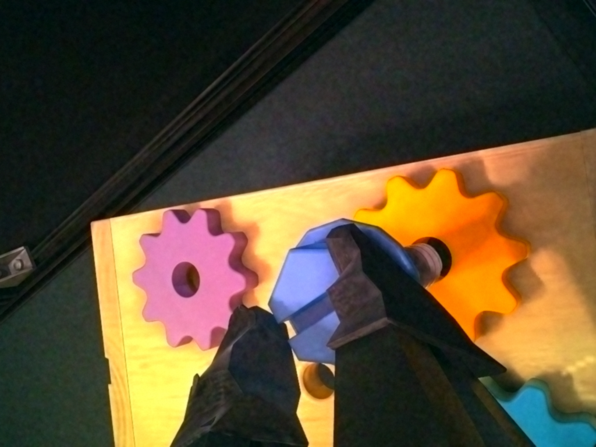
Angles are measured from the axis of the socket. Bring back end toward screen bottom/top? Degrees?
Toward screen top, 3°

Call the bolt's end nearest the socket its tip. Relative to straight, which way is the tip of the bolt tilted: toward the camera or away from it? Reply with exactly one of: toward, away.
toward
